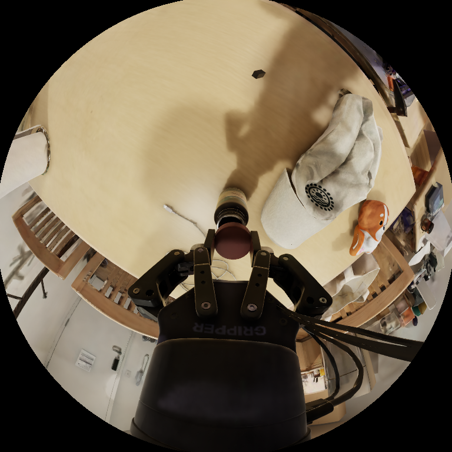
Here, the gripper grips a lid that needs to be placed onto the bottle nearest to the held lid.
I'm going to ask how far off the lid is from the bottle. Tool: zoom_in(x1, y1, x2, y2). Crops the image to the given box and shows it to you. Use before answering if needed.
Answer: zoom_in(170, 200, 270, 300)
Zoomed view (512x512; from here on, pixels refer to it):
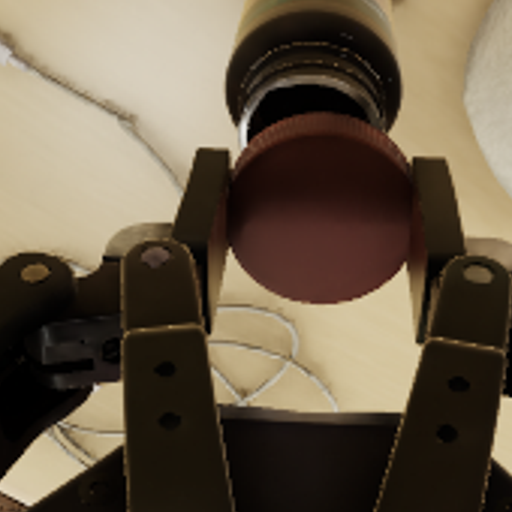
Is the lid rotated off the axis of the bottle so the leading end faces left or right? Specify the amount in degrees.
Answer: 0°
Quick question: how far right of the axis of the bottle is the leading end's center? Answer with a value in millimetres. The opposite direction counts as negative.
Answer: +3
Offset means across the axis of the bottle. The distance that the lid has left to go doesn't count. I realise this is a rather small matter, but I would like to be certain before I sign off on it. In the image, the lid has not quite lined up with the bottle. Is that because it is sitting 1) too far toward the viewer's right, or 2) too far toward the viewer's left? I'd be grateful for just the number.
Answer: 1
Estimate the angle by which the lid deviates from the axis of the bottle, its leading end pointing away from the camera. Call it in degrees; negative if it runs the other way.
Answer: +9
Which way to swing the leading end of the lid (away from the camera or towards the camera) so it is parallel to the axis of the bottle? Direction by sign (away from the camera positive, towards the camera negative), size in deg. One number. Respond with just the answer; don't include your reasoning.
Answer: -9
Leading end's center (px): [322, 200]
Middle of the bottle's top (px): [310, 140]
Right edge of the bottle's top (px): [383, 144]
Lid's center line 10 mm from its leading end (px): [321, 223]
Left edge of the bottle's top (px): [237, 137]
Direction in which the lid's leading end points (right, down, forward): [0.05, -0.39, 0.92]
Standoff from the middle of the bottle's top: 23 mm
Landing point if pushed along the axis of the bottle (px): [324, 142]
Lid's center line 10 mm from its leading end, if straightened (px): [321, 229]
